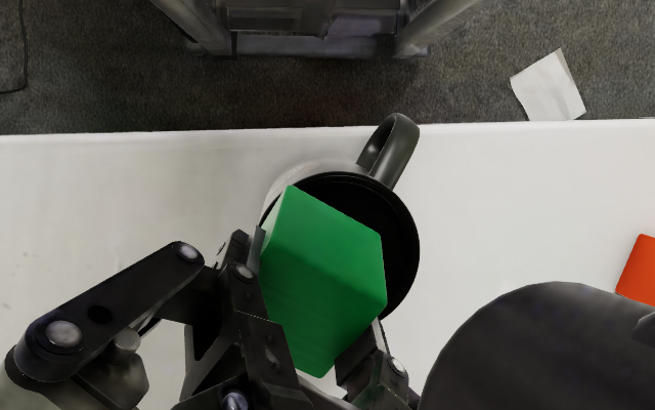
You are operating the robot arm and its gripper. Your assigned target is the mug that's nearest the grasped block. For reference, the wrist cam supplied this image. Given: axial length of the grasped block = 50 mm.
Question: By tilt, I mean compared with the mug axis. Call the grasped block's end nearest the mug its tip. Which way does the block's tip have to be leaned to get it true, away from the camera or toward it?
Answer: Away

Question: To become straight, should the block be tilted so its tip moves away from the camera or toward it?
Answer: It should be tilted so its tip moves away from the camera.

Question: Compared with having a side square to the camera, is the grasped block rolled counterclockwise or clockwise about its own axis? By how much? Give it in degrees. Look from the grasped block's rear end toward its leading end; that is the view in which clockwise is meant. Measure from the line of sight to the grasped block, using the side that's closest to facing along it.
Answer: Clockwise, 22 deg

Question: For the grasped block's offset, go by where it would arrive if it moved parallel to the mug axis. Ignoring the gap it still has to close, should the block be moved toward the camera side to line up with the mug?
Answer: No

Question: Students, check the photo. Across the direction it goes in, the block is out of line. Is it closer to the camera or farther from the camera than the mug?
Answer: Closer

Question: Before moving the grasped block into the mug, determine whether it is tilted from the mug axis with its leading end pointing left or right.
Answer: Right

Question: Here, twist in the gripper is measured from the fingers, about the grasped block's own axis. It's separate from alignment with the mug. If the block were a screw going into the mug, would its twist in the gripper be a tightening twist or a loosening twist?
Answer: It would be a loosening twist of 6 degrees.

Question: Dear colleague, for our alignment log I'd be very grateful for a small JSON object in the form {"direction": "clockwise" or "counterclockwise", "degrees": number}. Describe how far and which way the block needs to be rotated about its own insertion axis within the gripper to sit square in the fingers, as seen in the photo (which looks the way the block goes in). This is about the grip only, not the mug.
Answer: {"direction": "clockwise", "degrees": 6}
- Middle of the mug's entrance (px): [337, 257]
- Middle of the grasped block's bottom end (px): [309, 246]
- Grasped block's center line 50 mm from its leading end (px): [297, 319]
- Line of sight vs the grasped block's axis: 34 deg
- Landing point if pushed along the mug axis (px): [308, 239]
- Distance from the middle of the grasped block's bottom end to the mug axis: 17.6 mm
